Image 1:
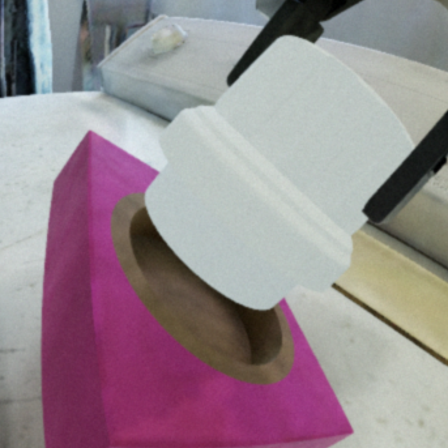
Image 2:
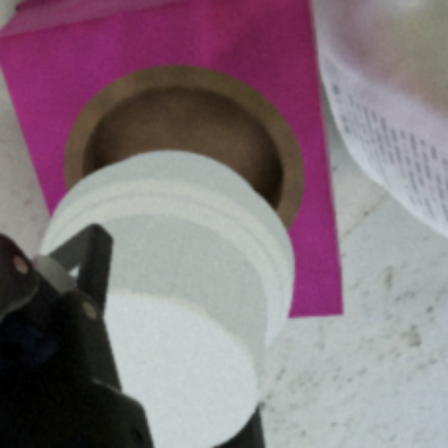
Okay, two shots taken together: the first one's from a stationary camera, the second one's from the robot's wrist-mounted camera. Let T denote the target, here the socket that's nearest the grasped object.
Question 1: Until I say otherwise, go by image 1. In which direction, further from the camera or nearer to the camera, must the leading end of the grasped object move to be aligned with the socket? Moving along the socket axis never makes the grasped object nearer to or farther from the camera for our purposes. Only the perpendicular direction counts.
nearer

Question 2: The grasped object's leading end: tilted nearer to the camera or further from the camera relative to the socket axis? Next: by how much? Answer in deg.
2° nearer

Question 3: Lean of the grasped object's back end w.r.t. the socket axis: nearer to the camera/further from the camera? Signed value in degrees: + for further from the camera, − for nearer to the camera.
2

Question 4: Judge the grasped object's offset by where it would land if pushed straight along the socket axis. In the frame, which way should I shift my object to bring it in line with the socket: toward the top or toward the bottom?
bottom

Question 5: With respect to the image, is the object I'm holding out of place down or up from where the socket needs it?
up

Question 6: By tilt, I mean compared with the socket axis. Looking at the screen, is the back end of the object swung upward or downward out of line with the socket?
upward

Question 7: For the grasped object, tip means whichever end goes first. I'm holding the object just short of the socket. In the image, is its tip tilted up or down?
Down
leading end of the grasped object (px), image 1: (214, 243)
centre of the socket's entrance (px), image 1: (213, 278)
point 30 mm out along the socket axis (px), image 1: (286, 209)
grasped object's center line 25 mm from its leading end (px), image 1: (265, 189)
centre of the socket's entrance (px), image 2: (179, 180)
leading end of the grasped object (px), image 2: (174, 231)
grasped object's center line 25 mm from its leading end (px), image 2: (162, 282)
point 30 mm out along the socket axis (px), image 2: (164, 234)
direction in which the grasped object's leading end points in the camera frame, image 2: [0.22, -0.60, 0.77]
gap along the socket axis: 2.3 mm
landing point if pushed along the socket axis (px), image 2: (175, 227)
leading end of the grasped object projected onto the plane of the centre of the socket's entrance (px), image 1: (209, 247)

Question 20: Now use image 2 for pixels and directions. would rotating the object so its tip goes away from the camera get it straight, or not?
yes

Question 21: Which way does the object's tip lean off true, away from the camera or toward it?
Toward
